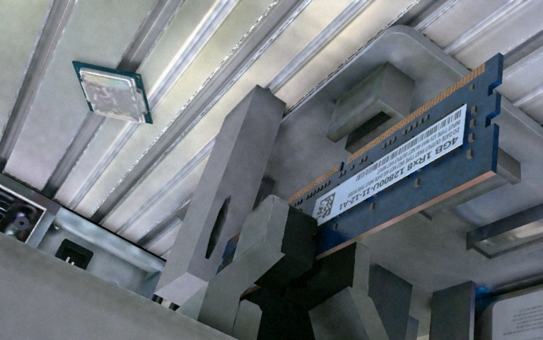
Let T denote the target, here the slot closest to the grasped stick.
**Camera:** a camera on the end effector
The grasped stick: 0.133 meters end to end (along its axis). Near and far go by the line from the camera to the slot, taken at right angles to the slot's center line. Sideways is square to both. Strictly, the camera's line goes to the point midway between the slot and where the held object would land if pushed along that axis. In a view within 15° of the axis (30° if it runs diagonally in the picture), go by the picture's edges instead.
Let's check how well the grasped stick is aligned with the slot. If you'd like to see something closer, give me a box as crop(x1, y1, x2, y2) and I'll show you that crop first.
crop(90, 10, 420, 340)
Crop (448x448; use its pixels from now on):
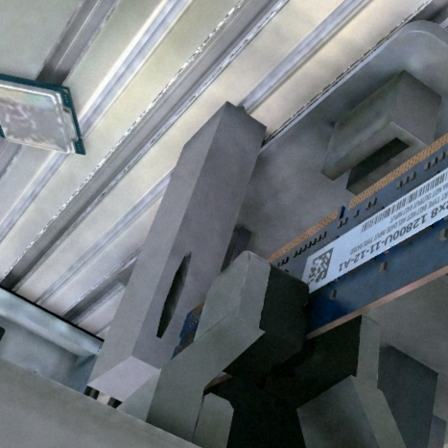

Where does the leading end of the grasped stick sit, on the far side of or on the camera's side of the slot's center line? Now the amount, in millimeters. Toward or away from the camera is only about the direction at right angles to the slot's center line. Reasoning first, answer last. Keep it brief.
Leading end at (172, 361), slot at (174, 292)
Gap along the axis ≈ 4.1 mm
Pushed straight in, it lands at (166, 364)
Its miss has a component of 45.9 px towards the camera
Scale that way ≈ 2.99 px/mm
Offset = 45.9 / 2.99 = 15.4 mm
=> Camera's side, 15.4 mm

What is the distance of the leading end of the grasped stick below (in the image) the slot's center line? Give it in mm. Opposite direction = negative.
16.0

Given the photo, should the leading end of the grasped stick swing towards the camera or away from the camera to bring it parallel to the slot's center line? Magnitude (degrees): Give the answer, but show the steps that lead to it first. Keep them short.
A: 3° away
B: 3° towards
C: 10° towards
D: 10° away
If it were straight, the grasped stick would be seen about 30° from end-on
It's seen about 27° from end-on
Its tail end leans 30 - 27 = 3° towards the camera, so its leading end points away from the camera
=> B
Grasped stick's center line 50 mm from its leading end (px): (260, 308)
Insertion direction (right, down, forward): [-0.52, 0.40, 0.76]
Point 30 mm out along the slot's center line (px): (225, 256)
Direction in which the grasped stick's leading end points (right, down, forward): [-0.47, 0.39, 0.79]
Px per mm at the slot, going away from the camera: 2.9
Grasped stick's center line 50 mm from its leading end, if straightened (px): (270, 305)
